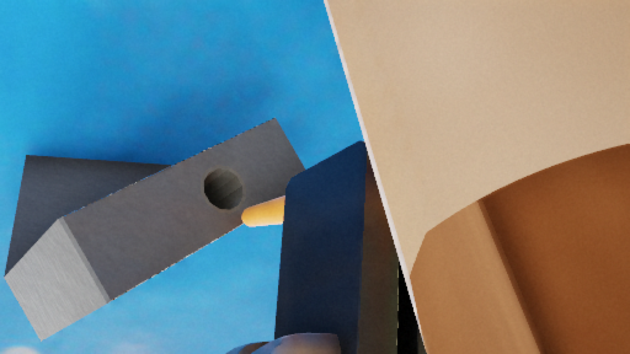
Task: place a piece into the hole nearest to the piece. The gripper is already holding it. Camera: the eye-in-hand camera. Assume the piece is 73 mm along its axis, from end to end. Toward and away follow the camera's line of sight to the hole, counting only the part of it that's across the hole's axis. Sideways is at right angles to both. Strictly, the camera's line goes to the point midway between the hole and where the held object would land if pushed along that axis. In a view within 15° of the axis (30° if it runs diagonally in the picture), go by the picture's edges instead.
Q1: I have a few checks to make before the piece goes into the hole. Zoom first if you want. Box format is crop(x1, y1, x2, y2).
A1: crop(170, 140, 320, 290)
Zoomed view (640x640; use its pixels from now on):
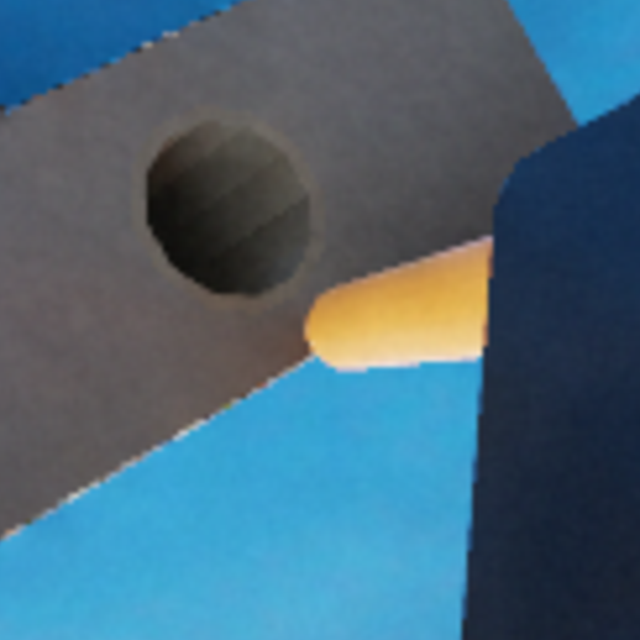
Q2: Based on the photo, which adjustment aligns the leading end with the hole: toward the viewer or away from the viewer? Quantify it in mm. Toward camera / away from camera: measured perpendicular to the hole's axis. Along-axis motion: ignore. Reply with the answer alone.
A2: 1 mm toward
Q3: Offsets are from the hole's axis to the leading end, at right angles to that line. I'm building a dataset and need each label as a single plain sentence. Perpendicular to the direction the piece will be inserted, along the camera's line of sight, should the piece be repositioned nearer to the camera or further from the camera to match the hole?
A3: It should be repositioned nearer to the camera.
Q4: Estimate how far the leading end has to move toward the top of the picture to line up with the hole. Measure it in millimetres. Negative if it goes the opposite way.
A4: +8
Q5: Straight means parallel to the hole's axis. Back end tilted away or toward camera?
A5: toward
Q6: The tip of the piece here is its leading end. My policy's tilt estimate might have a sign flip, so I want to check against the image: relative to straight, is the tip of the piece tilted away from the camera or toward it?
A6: The tip is tilted away from the camera.
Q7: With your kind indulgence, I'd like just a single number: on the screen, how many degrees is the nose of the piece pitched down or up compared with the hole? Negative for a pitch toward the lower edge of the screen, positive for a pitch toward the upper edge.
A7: +9°
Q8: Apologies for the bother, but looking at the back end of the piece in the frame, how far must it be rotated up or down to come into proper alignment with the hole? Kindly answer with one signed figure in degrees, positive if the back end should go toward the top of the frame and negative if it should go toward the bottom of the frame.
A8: +9°
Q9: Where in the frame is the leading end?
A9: [336, 330]
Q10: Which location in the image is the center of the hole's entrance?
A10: [229, 208]
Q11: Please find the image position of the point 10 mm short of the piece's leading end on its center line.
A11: [443, 307]
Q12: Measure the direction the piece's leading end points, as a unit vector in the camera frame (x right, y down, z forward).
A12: [-0.56, 0.15, 0.81]
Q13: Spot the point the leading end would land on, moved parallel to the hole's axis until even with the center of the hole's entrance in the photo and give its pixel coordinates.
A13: [327, 335]
